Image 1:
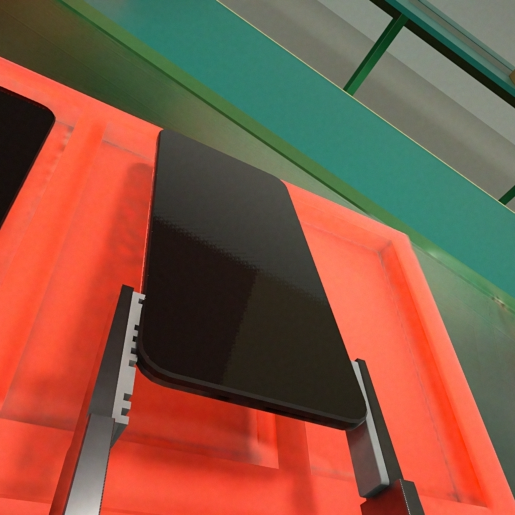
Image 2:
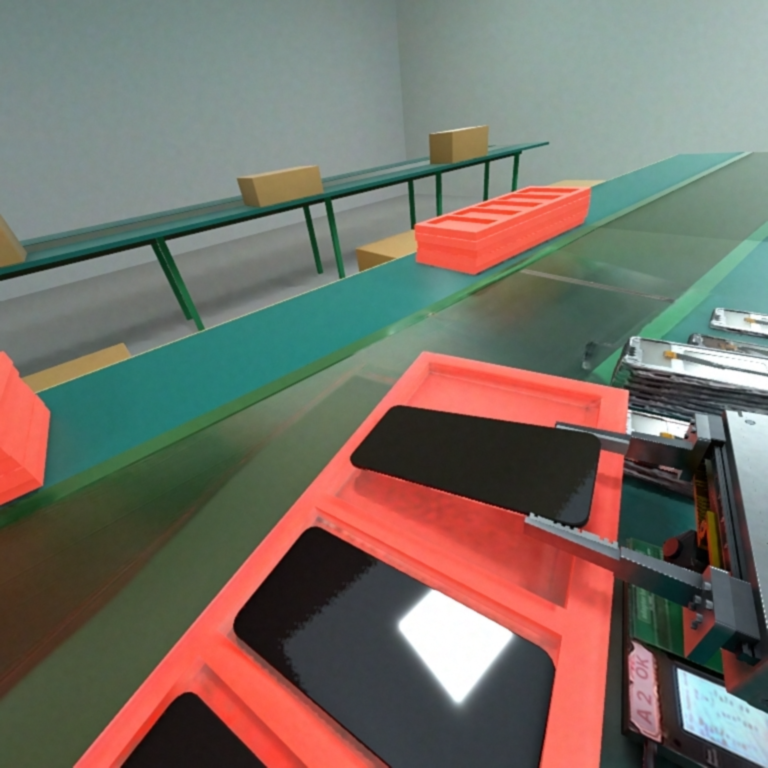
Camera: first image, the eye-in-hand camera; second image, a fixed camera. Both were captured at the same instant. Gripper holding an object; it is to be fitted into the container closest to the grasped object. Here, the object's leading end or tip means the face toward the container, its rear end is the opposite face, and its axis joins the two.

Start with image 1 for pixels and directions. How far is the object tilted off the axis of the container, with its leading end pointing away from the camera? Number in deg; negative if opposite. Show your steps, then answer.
If it were straight, the object would be seen about 54° from end-on
It's seen about 62° from end-on
Its rear end leans 62 - 54 = 8° further from the camera, so its leading end points nearer to the camera
Answer: -8
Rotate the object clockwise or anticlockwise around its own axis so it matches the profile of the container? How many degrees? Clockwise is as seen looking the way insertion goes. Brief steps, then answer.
Across its leading end, its midline runs from (146, 216) to (308, 276)
Matched to the container, that would run from (146, 215) to (308, 277)
So it's rolled about 0°
Answer: 0 degrees
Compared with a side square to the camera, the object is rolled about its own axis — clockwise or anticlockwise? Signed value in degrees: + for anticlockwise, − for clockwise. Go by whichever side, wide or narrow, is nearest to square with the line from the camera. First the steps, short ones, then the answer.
Across its leading end, its midline runs from (146, 216) to (308, 276)
Square to the camera, that would run from (154, 201) to (310, 294)
So it's rolled about 21° anticlockwise
Answer: 21
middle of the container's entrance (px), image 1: (174, 259)
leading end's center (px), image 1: (233, 248)
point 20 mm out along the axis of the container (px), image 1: (194, 227)
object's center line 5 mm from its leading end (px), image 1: (238, 239)
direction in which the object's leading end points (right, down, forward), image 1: [-0.47, 0.75, 0.46]
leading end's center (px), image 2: (464, 455)
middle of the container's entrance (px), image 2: (450, 489)
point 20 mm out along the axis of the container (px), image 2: (450, 471)
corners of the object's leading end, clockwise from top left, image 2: (394, 409), (602, 441), (586, 536), (347, 466)
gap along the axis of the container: 20.0 mm
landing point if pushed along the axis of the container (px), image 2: (463, 473)
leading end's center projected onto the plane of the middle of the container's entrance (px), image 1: (212, 278)
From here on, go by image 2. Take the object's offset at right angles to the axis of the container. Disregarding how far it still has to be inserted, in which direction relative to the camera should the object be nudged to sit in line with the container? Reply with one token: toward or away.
toward
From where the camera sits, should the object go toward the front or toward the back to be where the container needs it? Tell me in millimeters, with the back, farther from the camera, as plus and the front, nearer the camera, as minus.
-15.6 mm
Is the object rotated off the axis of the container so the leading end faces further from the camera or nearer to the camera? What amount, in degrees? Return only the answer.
nearer, 3 degrees
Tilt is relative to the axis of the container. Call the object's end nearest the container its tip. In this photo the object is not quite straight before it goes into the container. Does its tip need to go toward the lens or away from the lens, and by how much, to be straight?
Away from the lens, 3°
